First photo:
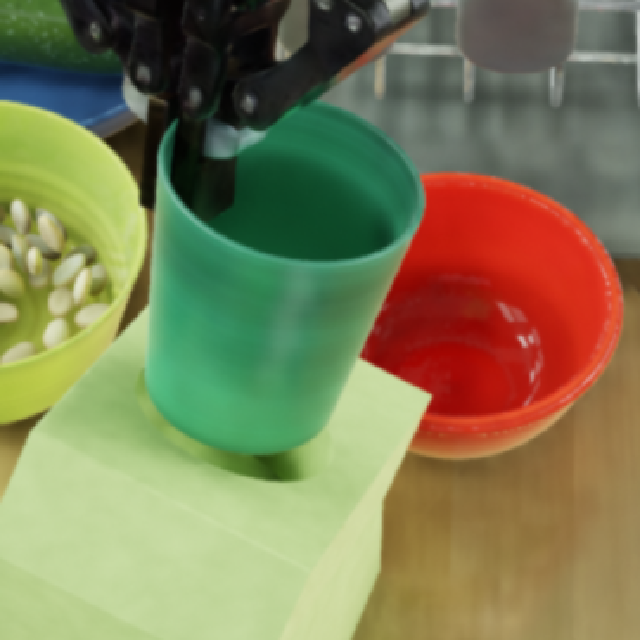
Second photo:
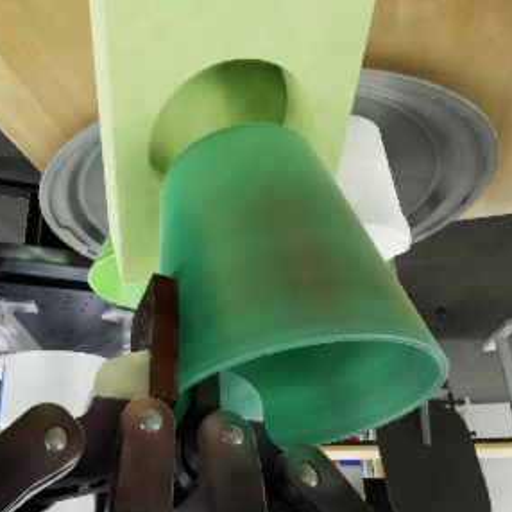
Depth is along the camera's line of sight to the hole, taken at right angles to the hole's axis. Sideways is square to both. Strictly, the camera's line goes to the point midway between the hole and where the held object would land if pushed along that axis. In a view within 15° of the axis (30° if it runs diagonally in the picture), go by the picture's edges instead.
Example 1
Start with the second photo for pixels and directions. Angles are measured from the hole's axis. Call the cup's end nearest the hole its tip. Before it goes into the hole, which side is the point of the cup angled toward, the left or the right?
It's angled toward the right.
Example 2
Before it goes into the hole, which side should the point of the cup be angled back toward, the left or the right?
It should be angled back toward the left.
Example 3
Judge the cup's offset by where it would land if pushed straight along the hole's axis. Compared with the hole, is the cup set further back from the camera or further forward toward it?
Further back
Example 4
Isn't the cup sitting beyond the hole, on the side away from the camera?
Yes
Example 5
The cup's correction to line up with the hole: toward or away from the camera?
Toward
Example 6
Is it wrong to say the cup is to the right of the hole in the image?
Yes
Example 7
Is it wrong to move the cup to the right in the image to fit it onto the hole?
No
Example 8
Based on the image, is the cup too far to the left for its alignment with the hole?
Yes
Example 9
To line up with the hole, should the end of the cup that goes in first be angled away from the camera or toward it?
away
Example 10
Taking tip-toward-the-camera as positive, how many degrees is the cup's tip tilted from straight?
9.4 degrees
